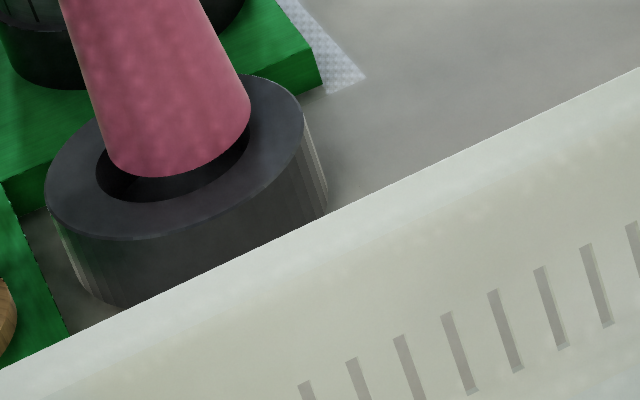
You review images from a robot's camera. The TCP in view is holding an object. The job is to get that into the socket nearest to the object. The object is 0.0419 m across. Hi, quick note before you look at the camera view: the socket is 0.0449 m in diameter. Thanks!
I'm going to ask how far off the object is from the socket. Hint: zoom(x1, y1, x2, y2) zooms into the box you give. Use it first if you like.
zoom(20, 0, 320, 300)
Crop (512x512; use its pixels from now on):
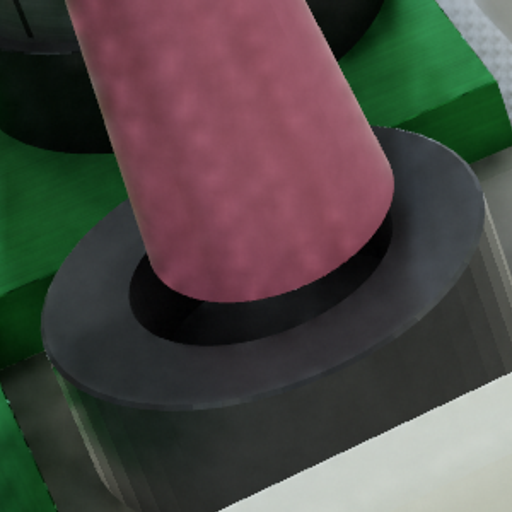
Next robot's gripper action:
Tilt the object's top 5 deg farther from the camera, pivoting on its leading end. Move the object 4.1 mm left and 1.8 mm closer to the camera. Then guide it straight in.
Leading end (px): (270, 214)
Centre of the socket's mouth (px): (260, 258)
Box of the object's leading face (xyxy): [148, 130, 394, 303]
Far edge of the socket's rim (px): (235, 191)
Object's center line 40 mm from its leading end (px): (191, 24)
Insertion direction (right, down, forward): [0.26, 0.78, 0.57]
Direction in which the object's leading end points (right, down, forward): [0.27, 0.72, 0.64]
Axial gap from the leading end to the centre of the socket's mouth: 6.1 mm
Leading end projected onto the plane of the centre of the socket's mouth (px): (281, 244)
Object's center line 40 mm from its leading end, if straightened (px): (193, 10)
